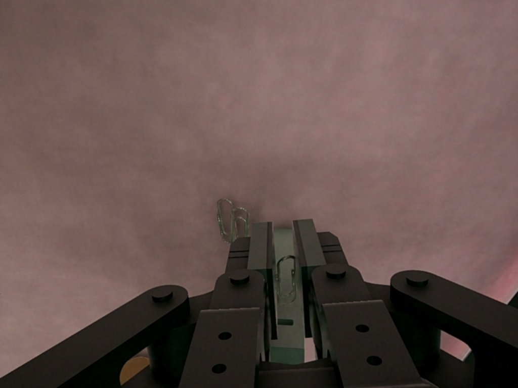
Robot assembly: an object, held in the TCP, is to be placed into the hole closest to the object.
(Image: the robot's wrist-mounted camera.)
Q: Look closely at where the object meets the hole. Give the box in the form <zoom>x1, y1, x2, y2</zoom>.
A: <zoom>230, 250, 350, 370</zoom>
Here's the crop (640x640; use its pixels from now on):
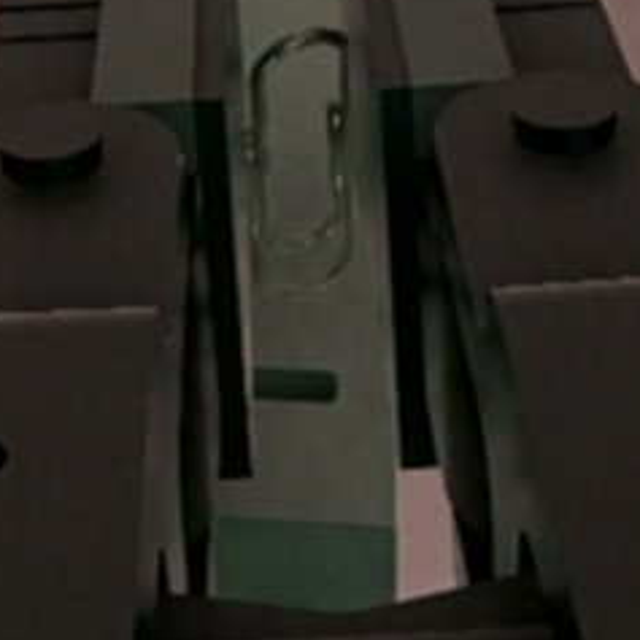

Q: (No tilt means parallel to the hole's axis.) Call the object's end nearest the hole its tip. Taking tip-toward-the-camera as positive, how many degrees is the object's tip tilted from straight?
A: -3 degrees

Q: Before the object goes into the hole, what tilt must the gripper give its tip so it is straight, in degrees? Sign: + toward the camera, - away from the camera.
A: +3°

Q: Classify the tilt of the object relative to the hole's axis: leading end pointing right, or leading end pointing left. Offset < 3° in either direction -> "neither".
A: neither

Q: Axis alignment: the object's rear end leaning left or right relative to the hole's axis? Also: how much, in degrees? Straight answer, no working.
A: left, 1°

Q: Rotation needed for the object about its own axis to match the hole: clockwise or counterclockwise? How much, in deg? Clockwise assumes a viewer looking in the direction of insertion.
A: clockwise, 25°

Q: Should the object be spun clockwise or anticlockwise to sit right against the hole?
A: clockwise

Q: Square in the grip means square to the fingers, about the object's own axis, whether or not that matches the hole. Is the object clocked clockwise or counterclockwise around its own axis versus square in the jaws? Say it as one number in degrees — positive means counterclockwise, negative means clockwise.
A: 19
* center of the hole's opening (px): x=272, y=384
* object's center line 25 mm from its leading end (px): x=295, y=70
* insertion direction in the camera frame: [0.05, 0.75, 0.66]
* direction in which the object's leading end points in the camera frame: [0.07, 0.71, 0.70]
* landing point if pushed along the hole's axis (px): x=309, y=379
